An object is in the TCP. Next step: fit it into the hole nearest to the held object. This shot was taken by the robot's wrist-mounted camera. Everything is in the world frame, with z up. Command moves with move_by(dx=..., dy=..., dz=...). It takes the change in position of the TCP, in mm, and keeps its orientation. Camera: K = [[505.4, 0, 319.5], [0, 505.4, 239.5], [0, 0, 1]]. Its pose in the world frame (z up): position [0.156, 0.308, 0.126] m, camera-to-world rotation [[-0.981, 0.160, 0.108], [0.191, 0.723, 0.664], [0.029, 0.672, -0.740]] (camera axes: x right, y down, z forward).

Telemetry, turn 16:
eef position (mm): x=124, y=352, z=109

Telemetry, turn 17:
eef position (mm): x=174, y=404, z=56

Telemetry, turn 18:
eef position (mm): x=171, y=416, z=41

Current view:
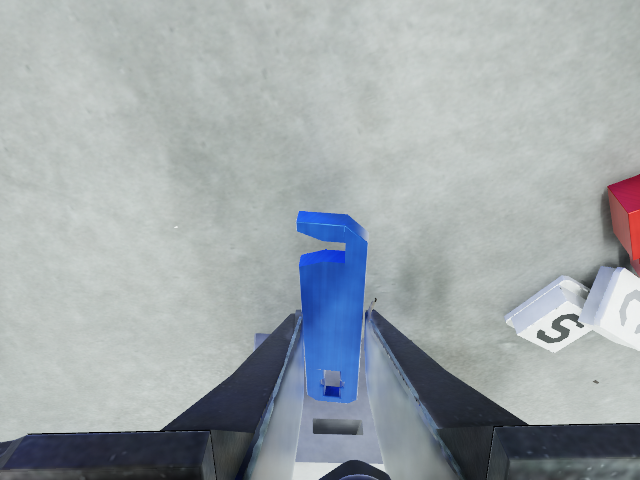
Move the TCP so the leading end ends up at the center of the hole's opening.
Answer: move_by(dx=2, dy=20, dz=0)
